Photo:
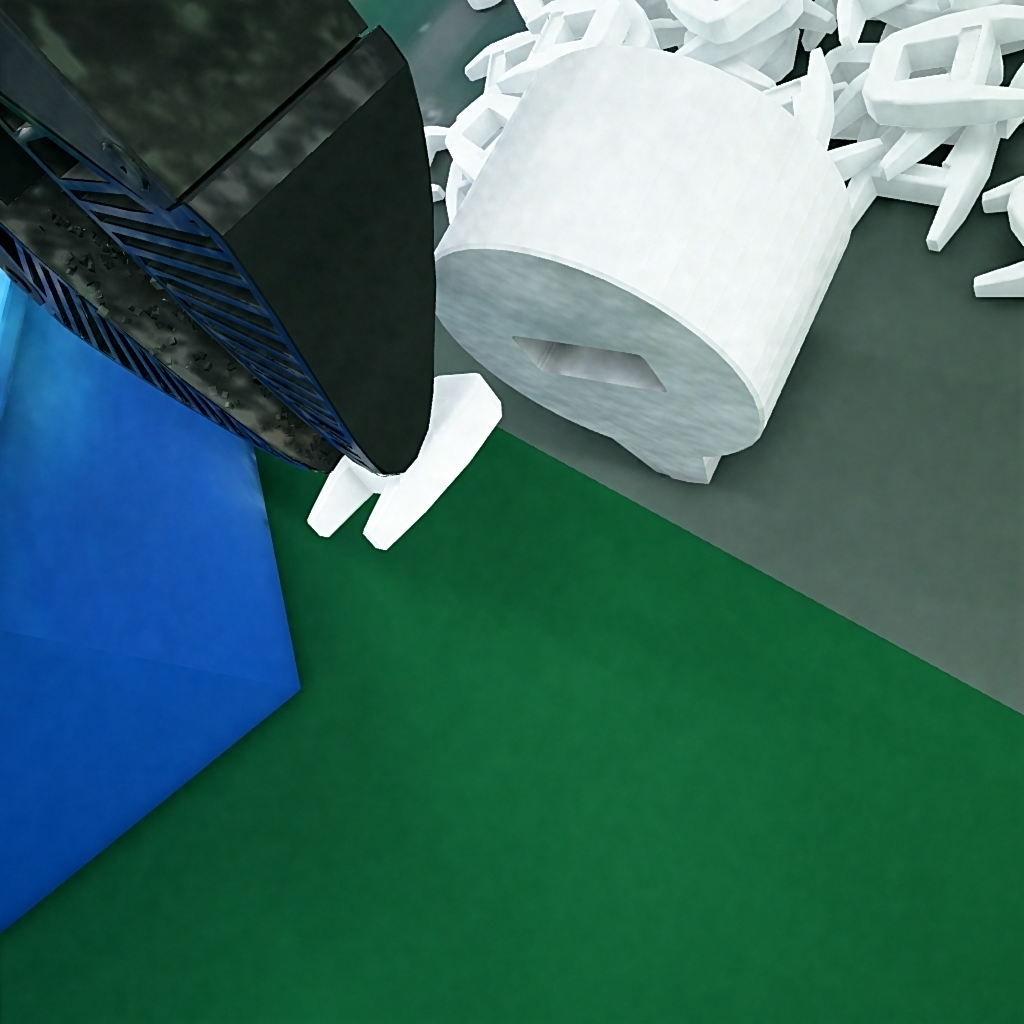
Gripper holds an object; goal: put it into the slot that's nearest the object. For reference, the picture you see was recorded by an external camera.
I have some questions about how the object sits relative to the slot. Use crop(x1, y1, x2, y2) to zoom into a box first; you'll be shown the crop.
crop(210, 210, 820, 820)
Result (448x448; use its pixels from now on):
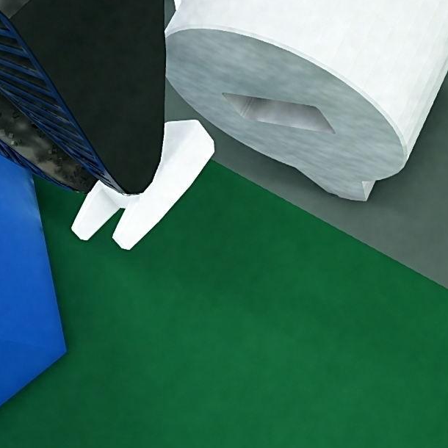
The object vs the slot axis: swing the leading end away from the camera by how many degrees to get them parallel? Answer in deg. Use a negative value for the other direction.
-8
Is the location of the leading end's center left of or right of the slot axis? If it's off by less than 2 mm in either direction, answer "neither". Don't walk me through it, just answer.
left
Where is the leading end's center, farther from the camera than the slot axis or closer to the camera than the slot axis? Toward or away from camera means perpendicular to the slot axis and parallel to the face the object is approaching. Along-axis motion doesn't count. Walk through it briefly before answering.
Leading end at [191, 131], slot at [277, 112]
Gap along the axis ≈ 15.4 mm
Pushed straight in, it lands at [224, 70]
Its miss has a component of 12.6 px closer to the camera
Scale that way ≈ 1.79 px/mm
Offset = 12.6 / 1.79 = 7.0 mm
=> closer
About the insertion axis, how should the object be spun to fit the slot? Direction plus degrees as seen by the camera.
CW 18°
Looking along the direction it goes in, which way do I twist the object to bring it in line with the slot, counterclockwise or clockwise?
Twist it 18° clockwise.
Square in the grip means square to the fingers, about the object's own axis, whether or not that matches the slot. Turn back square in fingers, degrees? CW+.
-2°
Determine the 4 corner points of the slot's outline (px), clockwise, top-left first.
[219, 91], [317, 106], [337, 134], [242, 118]
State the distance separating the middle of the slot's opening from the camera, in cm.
17.0 cm
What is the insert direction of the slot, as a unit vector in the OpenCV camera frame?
[0.44, -0.87, 0.22]
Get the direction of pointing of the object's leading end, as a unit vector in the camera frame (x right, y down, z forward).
[0.62, -0.70, 0.36]
